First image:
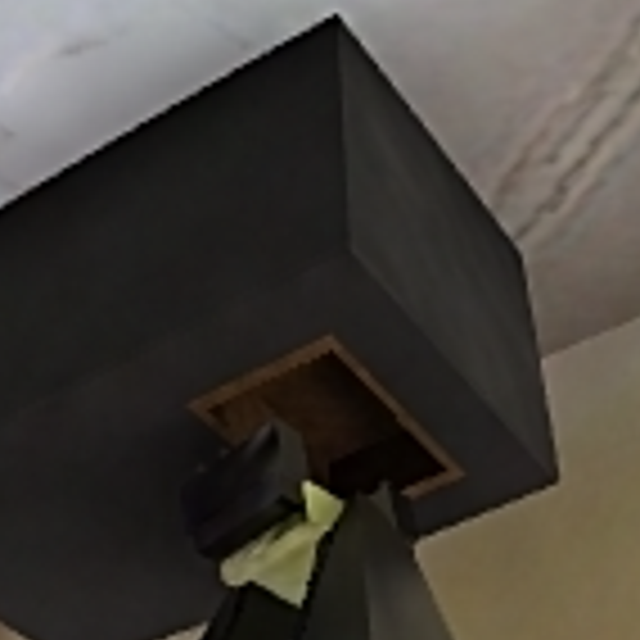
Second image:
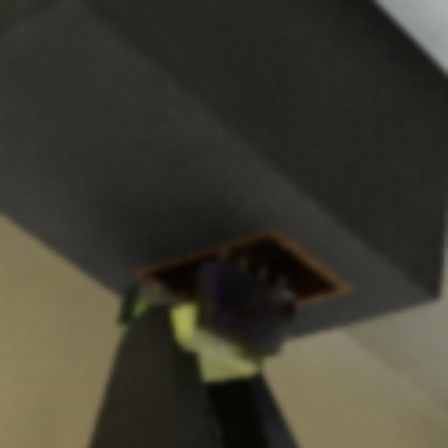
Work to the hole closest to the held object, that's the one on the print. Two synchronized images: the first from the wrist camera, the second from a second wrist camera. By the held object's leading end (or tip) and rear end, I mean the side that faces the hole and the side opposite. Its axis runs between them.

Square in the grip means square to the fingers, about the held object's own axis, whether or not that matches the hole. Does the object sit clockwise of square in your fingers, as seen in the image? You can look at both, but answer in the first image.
No
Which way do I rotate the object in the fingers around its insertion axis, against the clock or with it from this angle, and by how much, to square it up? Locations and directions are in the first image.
With the clock, 5°
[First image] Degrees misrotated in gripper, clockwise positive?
-5°
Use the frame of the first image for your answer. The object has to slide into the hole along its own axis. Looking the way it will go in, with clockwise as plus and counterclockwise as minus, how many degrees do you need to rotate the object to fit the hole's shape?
+8°
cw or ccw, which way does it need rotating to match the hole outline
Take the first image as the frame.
cw
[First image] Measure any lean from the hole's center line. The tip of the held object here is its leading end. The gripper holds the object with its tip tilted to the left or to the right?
The tip is tilted to the left.
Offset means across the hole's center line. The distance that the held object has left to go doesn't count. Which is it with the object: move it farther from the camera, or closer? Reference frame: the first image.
Move it closer to the camera, 2 mm.
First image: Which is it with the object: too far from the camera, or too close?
Too far from the camera, 2 mm.
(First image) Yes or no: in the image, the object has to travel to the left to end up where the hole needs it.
No
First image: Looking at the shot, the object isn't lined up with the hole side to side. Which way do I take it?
Right
